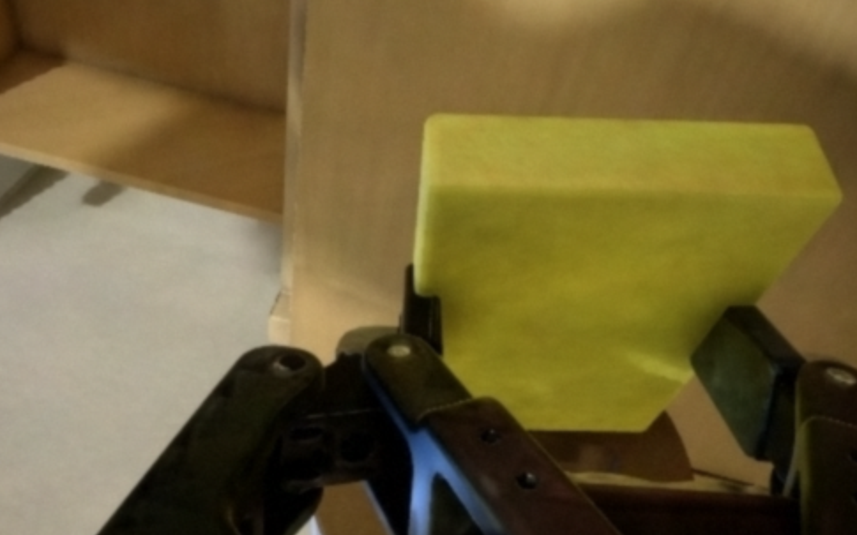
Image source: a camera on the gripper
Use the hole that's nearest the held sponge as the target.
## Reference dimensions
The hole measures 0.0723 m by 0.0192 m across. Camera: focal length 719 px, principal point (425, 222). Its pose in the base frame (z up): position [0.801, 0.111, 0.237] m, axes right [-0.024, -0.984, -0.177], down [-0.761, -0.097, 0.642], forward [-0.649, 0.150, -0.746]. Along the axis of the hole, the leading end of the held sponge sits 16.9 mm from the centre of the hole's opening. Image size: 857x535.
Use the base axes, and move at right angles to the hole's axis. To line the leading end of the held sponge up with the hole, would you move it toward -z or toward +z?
+z
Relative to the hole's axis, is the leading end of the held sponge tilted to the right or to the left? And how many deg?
left, 3.0°
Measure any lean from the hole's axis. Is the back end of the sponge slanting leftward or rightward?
It slants rightward.
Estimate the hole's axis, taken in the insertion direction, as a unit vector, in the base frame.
[-1.00, 0.09, 0.00]
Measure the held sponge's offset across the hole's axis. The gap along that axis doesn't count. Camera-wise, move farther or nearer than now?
Nearer
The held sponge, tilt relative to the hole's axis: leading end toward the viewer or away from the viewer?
away
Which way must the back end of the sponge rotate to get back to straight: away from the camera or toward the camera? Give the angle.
Away from the camera, 12.1°
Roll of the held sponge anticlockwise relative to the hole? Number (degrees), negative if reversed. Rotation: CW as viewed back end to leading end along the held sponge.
+12.2
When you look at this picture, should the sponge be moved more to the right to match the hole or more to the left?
left
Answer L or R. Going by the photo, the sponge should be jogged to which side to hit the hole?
L
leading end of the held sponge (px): (523, 403)
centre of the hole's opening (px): (501, 453)
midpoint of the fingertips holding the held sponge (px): (564, 298)
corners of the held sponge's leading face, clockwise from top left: (405, 373), (635, 376), (646, 433), (404, 430)
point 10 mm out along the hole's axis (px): (506, 435)
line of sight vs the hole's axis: 32.3°
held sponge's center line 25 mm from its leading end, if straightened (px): (538, 350)
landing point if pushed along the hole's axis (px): (515, 434)
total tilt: 12.5°
